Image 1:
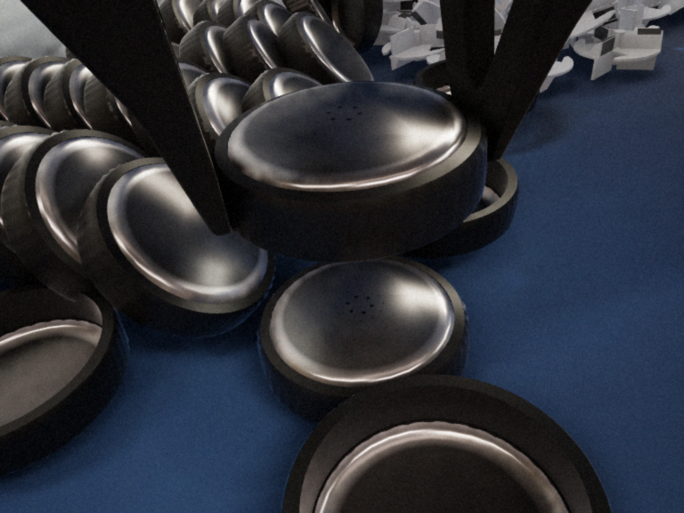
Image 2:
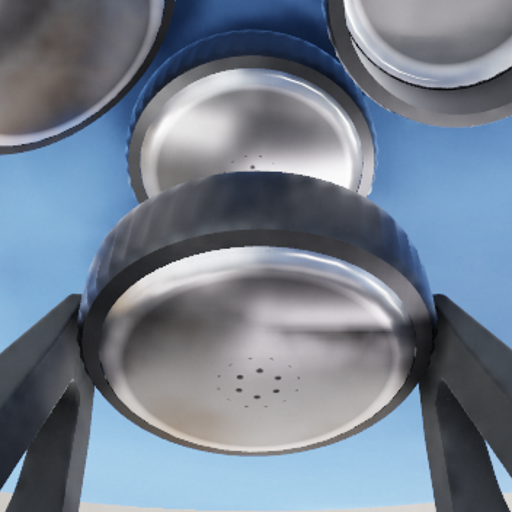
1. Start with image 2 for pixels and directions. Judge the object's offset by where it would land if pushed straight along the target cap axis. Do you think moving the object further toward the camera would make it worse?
No

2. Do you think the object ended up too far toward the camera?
No
